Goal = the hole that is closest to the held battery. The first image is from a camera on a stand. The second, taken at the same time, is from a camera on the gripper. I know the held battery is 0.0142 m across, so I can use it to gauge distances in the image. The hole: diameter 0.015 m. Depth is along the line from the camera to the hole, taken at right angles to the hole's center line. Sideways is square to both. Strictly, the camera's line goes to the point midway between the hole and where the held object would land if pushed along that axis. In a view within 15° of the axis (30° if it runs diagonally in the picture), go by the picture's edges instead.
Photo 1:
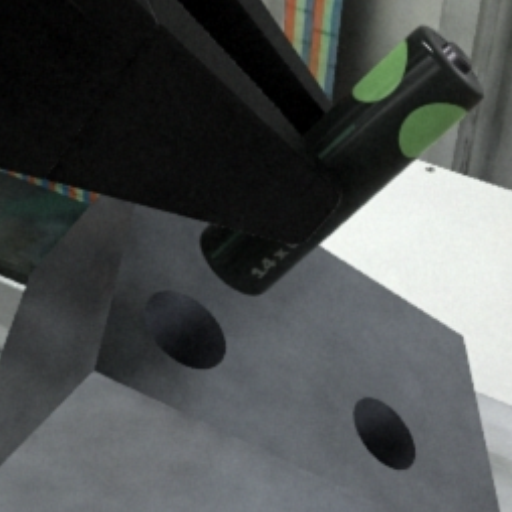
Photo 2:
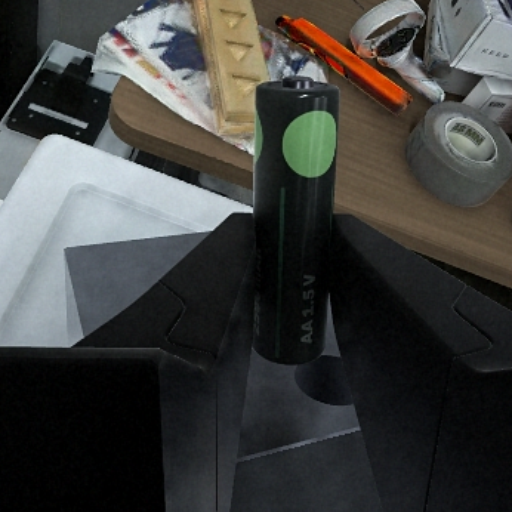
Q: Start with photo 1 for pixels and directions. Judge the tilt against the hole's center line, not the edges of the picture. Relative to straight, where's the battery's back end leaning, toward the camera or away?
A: It's leaning away from the camera.

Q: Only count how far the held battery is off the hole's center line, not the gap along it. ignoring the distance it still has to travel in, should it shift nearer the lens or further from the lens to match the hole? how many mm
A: nearer the lens, 10 mm

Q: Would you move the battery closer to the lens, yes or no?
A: Yes

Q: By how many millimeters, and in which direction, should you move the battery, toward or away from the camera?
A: 10 mm toward the camera

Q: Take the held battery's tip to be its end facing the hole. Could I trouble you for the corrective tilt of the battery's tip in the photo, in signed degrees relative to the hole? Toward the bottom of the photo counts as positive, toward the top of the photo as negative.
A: +2°

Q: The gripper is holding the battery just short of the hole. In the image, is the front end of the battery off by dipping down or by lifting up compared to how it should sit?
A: up

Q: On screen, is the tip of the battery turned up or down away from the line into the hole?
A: up

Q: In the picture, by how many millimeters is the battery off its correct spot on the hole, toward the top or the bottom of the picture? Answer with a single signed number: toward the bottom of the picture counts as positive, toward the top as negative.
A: -2 mm

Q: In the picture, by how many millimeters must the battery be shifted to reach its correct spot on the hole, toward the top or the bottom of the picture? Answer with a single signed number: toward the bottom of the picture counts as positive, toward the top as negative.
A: +2 mm
